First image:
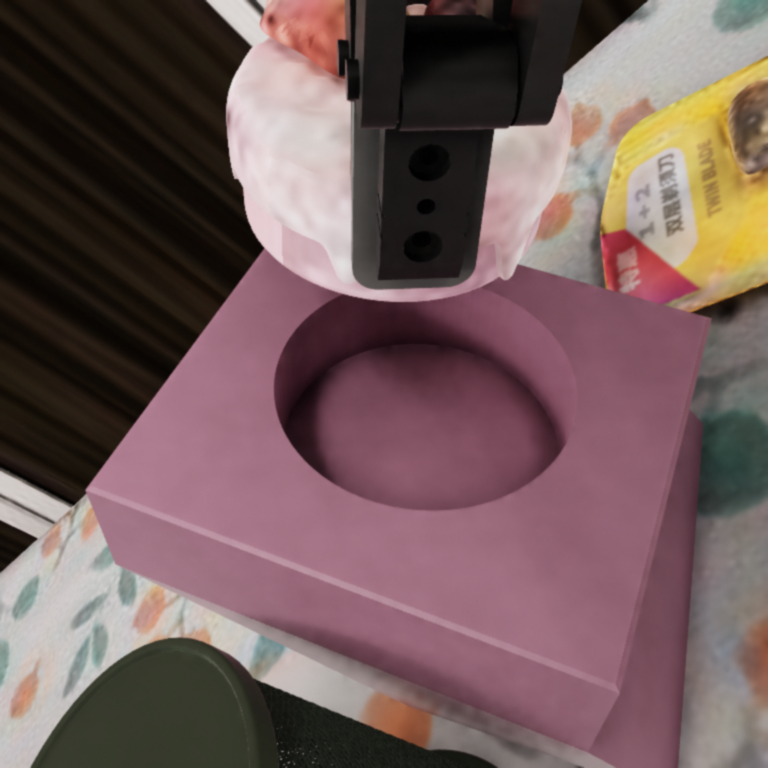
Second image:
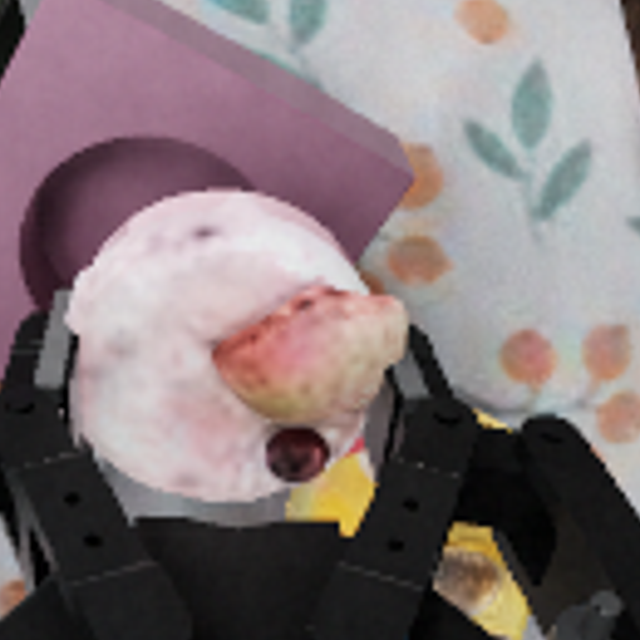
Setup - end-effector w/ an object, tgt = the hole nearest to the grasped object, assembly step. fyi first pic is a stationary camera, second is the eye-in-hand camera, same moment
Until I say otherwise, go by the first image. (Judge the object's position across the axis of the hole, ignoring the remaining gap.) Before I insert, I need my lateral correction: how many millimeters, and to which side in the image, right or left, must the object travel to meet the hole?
9.4 mm, right

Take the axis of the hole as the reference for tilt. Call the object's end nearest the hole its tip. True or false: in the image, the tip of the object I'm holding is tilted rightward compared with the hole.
False

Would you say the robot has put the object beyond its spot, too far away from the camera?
Yes

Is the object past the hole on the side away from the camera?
Yes

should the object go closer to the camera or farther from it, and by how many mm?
closer to the camera, 18.5 mm
